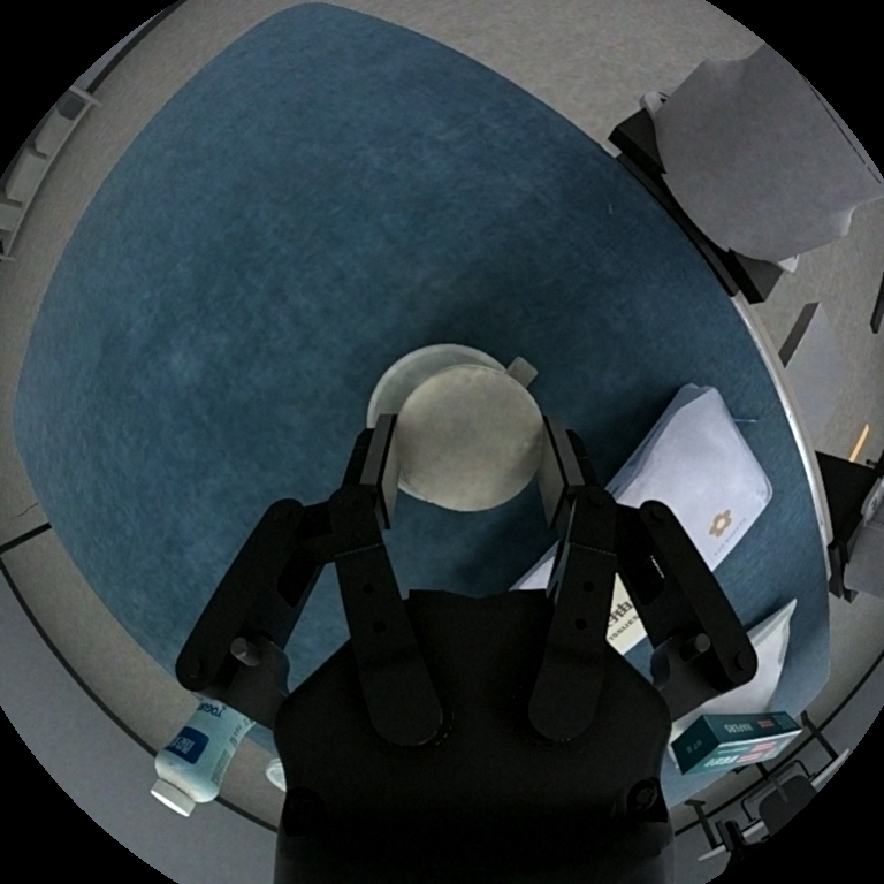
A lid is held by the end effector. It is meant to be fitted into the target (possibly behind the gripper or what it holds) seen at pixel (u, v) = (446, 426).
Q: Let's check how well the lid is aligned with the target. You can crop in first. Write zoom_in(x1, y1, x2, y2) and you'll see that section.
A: zoom_in(300, 240, 630, 570)
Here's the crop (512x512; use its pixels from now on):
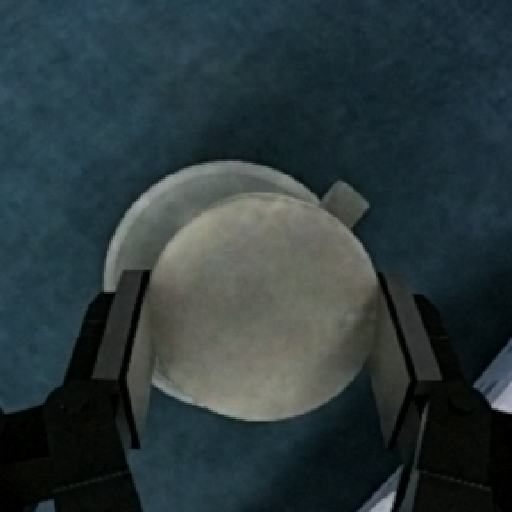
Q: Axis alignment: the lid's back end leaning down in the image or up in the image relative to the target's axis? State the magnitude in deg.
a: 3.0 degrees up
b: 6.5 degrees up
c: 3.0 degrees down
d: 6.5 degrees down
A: d
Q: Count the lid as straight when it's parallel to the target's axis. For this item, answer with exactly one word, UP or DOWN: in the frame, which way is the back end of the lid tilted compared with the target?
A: DOWN
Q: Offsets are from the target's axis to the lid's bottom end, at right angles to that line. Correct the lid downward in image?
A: Yes
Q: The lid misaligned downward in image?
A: No
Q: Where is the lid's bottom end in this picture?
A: (260, 294)
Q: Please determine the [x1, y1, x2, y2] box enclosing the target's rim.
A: [113, 172, 343, 400]
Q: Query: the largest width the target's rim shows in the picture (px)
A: 232
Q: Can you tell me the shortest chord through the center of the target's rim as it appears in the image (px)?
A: 227
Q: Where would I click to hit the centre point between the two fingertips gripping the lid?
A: (262, 309)
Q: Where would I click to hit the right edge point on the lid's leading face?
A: (361, 294)
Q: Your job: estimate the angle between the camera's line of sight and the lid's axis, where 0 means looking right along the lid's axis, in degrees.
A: 15.2
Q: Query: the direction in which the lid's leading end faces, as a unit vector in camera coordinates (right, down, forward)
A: [0.03, -0.29, 0.96]
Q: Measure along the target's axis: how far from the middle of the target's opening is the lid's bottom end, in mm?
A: Unclear when looking along the axis: about 3 to 20 mm. A look from the side would help.
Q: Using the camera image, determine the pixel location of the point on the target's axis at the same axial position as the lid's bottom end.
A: (225, 297)
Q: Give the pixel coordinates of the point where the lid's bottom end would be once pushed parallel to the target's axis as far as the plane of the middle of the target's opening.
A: (259, 286)
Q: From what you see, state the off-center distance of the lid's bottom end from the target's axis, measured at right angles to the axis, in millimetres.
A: 9.1
